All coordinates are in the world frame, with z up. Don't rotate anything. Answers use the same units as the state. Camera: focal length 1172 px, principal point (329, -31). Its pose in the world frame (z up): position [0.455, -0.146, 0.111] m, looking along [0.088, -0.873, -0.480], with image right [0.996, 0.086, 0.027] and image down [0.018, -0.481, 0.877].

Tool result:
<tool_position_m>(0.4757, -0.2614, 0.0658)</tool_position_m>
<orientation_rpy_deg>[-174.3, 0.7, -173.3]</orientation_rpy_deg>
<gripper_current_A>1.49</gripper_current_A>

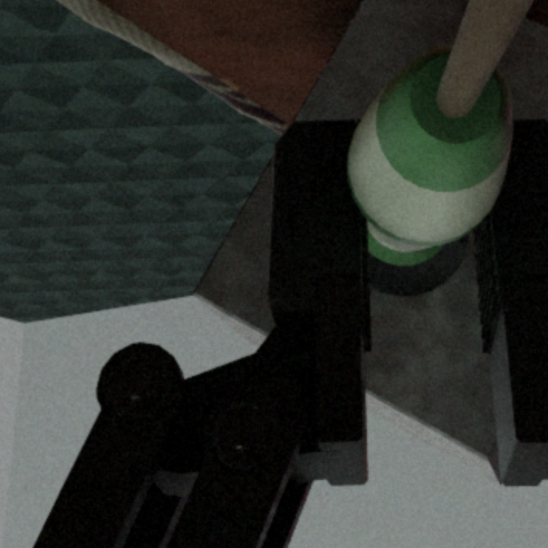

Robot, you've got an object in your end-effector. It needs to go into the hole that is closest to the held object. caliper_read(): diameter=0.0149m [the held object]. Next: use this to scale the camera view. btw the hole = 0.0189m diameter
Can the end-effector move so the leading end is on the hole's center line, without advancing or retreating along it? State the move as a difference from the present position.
(-0.0002, 0.0000, 0.0015)
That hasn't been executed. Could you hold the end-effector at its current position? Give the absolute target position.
(0.4757, -0.2614, 0.0658)
